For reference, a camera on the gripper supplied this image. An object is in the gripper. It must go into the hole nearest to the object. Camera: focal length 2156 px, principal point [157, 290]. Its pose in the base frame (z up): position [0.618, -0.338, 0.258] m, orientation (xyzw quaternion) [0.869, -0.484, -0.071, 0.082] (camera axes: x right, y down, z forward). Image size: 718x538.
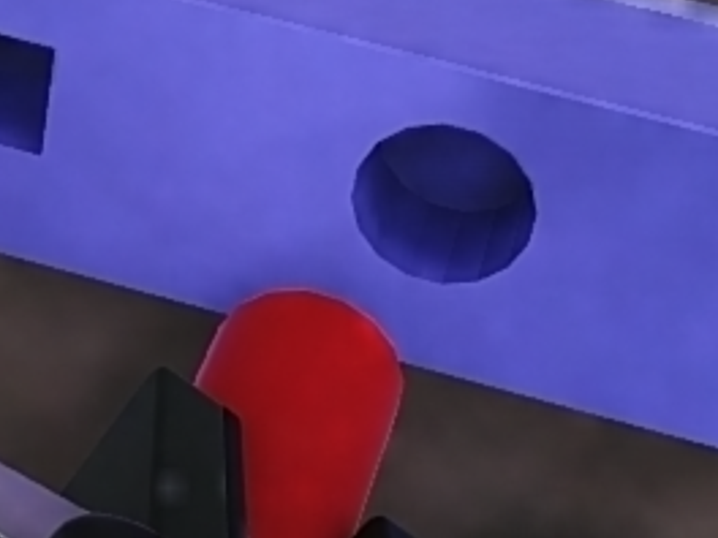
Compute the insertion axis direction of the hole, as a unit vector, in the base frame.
[0.41, -0.01, -0.91]
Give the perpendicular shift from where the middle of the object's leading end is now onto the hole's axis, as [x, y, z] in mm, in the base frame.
[0.2, -6.4, 0.1]
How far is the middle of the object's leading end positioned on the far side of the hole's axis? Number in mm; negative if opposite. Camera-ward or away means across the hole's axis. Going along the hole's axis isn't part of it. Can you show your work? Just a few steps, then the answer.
Leading end at [313, 354], hole at [442, 205]
Gap along the axis ≈ 30.0 mm
Pushed straight in, it lands at [381, 169]
Its miss has a component of 14.8 px nearer to the camera
Scale that way ≈ 9.62 px/mm
Offset = 14.8 / 9.62 = 1.5 mm
Answer: -1.5
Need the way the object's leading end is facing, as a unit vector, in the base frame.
[0.54, 0.01, -0.84]
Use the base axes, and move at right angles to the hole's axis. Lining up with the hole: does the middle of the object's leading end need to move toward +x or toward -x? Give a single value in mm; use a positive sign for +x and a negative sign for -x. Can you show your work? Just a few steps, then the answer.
Move to the right ≈ 6.2 mm, along [0.25, -0.96, 0.12]
Move further from the camera ≈ 1.5 mm, along [-0.88, -0.27, -0.39]
x: 6.2 × 0.25 + 1.5 × -0.88 = 0.2 mm
Answer: 0.2
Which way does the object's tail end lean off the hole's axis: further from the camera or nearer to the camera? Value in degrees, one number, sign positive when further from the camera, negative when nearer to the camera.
9
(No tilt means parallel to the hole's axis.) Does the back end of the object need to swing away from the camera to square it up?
No
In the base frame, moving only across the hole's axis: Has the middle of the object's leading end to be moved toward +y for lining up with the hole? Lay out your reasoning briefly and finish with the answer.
Move to the right ≈ 6.2 mm, along [0.25, -0.96, 0.12]
Move further from the camera ≈ 1.5 mm, along [-0.88, -0.27, -0.39]
y: 6.2 × -0.96 + 1.5 × -0.27 = -6.4 mm
Answer: no
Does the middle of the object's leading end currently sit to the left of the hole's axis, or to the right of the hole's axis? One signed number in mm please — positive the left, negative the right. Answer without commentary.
6.2
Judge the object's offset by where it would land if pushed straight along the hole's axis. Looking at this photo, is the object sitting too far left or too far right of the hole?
It's sitting too far left.
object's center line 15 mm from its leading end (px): [260, 488]
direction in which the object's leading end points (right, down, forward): [0.31, -0.63, 0.71]
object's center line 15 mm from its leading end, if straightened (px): [271, 468]
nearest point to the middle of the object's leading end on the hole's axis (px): [383, 395]
